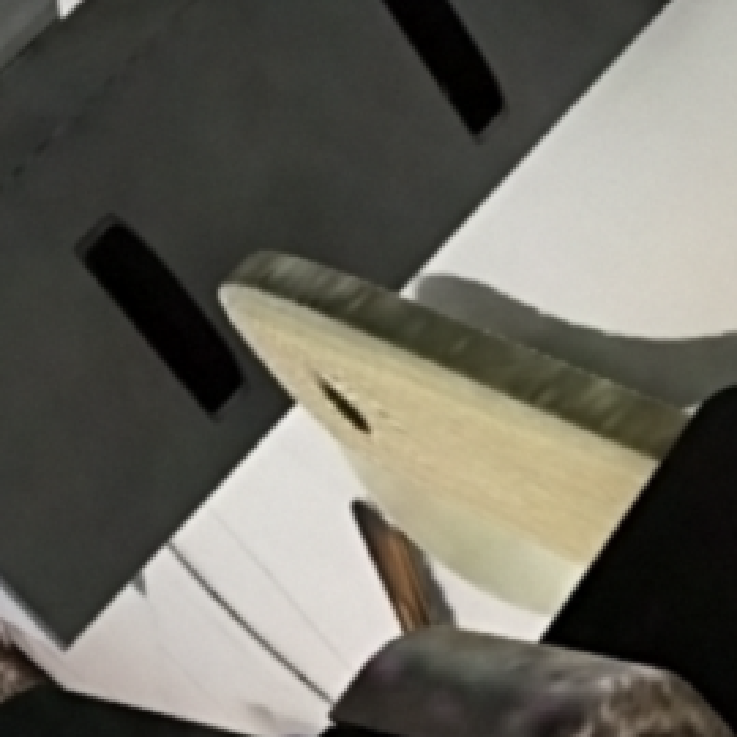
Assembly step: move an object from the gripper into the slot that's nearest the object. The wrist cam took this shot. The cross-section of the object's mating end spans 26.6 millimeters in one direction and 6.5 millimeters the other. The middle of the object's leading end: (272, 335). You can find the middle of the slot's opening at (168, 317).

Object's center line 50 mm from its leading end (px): (517, 433)
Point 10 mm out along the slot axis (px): (207, 325)
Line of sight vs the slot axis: 28°
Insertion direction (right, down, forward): [-0.52, -0.17, 0.84]
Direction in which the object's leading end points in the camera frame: [-0.44, -0.25, 0.86]
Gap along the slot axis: 29.6 mm
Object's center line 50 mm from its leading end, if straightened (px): (558, 391)
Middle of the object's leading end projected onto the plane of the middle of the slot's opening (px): (150, 311)
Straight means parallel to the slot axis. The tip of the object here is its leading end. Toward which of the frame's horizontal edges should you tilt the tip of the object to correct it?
Toward the bottom edge
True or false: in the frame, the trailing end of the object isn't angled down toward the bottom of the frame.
False
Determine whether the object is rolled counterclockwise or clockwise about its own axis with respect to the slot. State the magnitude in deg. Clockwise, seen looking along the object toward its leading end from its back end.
0°
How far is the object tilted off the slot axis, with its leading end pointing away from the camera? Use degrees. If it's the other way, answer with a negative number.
4
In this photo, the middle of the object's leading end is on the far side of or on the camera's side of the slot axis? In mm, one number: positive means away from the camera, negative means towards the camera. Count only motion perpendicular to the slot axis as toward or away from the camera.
-2.7
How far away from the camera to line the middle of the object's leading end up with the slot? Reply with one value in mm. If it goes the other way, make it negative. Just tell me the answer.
2.7
